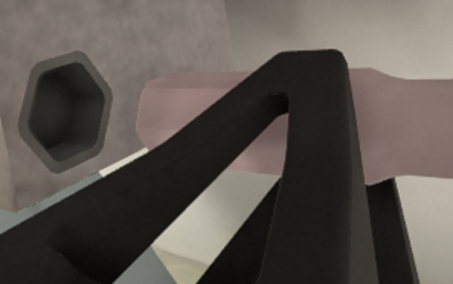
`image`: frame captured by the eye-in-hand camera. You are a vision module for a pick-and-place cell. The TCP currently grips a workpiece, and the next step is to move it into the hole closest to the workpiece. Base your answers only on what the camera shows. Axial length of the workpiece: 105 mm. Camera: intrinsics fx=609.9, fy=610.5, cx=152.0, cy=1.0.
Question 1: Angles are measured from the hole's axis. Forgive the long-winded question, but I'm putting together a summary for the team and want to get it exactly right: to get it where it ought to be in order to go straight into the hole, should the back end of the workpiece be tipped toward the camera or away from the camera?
Toward

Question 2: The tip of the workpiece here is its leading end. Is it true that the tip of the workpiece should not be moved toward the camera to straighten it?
Yes

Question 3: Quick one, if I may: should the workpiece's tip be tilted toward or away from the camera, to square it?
Away

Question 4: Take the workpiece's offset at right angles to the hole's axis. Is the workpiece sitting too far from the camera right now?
Yes

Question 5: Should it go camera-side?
Yes.

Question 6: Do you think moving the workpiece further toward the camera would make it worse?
No
